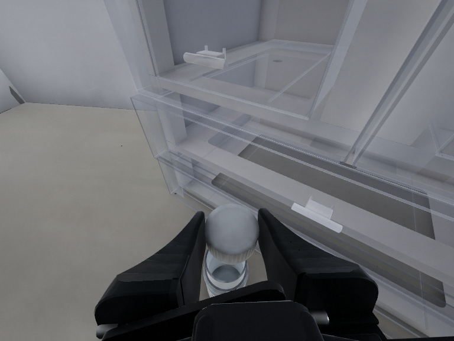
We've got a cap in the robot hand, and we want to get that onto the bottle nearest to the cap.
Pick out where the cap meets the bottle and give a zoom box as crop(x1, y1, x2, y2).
crop(190, 210, 300, 320)
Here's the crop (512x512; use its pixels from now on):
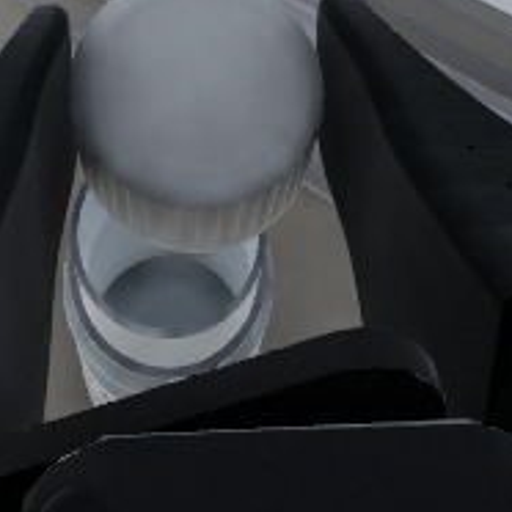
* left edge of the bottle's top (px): (70, 222)
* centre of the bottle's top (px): (168, 226)
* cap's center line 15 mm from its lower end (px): (195, 83)
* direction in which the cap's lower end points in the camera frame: [0.00, 0.71, 0.70]
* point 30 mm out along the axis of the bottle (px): (168, 140)
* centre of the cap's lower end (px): (193, 130)
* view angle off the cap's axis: 24°
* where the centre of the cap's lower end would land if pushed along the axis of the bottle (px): (191, 165)
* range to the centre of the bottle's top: 14.5 cm
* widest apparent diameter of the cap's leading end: 233 px
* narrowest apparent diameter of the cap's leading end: 225 px
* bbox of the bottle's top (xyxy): [69, 130, 267, 339]
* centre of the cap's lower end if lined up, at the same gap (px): (168, 193)

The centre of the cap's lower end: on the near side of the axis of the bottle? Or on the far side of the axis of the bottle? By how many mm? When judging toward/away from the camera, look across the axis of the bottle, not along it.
far side, 9.7 mm
